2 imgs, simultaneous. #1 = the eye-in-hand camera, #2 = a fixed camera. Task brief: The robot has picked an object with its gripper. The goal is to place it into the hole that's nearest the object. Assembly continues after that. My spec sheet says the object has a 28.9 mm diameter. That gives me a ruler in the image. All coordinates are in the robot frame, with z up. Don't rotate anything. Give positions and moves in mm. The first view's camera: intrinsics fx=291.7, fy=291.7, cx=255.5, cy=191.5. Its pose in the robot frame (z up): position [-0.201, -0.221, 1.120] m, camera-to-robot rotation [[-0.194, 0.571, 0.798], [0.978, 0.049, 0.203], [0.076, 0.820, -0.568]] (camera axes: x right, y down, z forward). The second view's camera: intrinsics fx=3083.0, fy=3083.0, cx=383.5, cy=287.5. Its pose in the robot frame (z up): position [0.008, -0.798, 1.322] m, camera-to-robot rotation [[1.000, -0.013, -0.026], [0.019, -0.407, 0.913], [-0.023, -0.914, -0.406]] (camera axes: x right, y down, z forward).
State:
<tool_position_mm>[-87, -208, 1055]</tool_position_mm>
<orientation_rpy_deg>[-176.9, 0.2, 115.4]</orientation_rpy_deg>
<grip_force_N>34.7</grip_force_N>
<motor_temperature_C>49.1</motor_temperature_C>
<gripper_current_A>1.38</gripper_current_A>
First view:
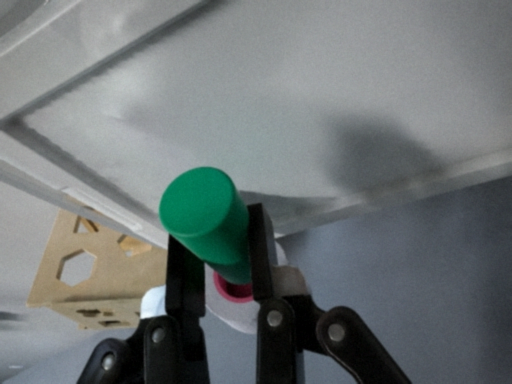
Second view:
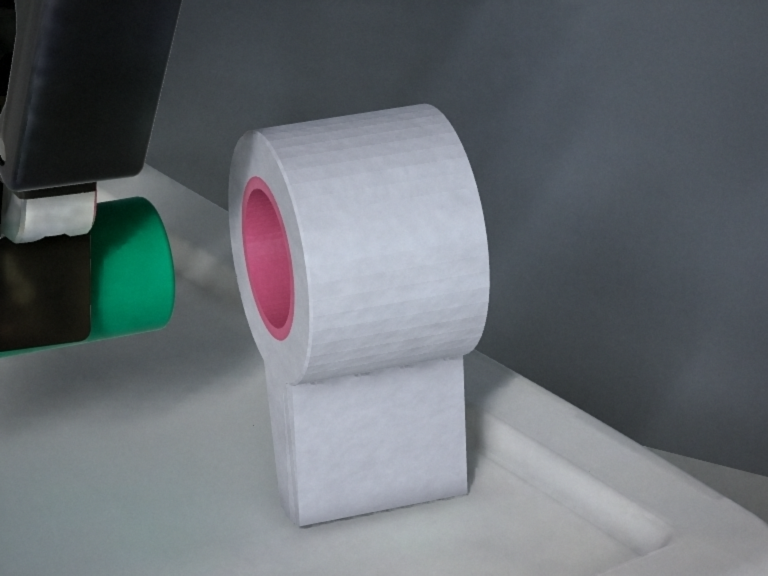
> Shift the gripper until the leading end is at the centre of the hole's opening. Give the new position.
[-63, -205, 1054]
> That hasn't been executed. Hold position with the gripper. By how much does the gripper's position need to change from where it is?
[0, 0, 0]
